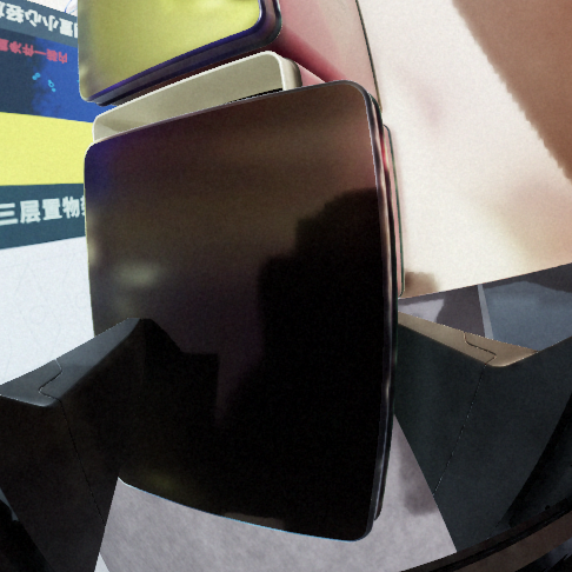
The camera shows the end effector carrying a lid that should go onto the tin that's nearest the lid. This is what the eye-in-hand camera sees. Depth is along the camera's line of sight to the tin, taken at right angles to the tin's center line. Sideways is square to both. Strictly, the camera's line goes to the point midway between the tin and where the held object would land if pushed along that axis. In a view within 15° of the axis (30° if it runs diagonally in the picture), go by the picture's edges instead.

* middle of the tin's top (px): (185, 257)
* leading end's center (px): (229, 330)
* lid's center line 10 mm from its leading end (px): (212, 338)
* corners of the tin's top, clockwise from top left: (90, 117), (281, 44), (316, 438), (127, 389)
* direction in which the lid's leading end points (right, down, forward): [0.49, -0.01, 0.87]
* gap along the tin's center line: 13 mm
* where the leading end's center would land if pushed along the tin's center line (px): (252, 317)
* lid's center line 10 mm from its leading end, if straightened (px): (208, 342)
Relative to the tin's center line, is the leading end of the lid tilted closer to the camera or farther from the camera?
farther
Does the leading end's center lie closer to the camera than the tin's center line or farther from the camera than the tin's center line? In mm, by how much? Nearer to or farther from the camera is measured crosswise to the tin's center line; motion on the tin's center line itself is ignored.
closer, 17 mm
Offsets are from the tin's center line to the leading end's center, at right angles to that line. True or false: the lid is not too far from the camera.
True
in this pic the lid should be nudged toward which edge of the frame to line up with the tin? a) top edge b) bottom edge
a
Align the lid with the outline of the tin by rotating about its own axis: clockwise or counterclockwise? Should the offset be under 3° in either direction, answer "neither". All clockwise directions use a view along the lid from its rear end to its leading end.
neither
